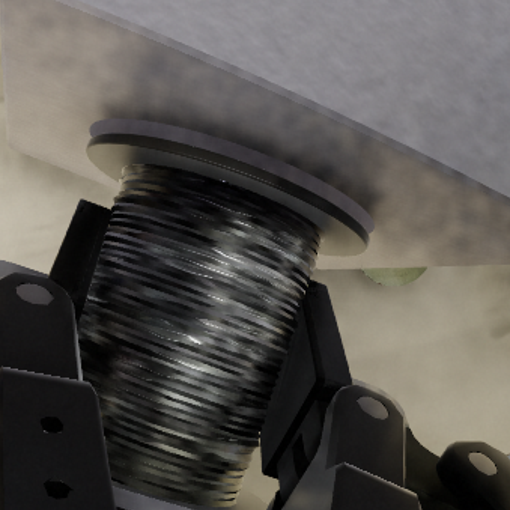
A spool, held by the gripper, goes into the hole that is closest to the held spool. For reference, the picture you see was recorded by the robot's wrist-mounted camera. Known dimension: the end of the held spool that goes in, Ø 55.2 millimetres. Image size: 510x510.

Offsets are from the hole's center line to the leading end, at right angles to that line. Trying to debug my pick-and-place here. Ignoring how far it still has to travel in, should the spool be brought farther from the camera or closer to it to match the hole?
Farther
